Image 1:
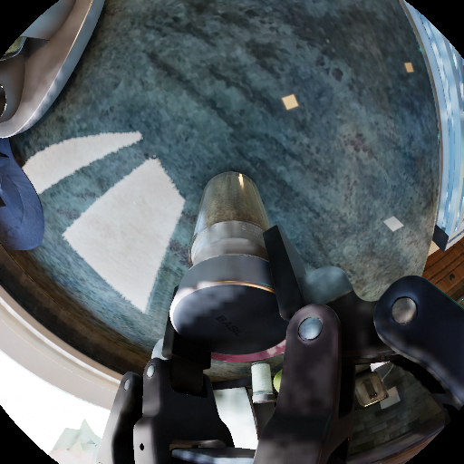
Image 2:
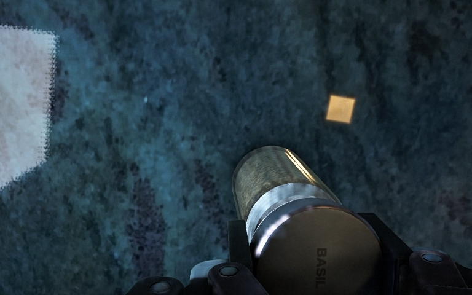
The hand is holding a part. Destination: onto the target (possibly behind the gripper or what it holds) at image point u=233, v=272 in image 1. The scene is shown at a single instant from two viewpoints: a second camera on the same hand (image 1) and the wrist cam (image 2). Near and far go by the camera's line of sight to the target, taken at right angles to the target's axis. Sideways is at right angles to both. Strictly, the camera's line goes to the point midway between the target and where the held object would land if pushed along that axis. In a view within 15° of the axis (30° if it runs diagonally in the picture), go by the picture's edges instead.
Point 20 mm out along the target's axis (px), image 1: (234, 310)
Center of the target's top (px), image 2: (300, 241)
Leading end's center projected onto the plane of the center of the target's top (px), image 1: (234, 273)
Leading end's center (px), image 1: (235, 299)
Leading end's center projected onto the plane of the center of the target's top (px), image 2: (300, 242)
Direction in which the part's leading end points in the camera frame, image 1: [0.03, -0.47, 0.88]
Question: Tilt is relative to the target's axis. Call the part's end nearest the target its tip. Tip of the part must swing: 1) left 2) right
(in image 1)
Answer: 1
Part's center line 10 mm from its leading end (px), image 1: (235, 319)
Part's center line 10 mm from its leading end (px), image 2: (316, 269)
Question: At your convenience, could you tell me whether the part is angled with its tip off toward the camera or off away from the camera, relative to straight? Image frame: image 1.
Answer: Away
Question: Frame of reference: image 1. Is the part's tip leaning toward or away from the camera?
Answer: It's leaning away from the camera.
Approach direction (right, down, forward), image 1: [-0.01, -0.56, 0.83]
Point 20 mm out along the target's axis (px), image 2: (312, 265)
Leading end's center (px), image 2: (309, 259)
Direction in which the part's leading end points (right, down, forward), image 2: [-0.09, -0.09, 0.99]
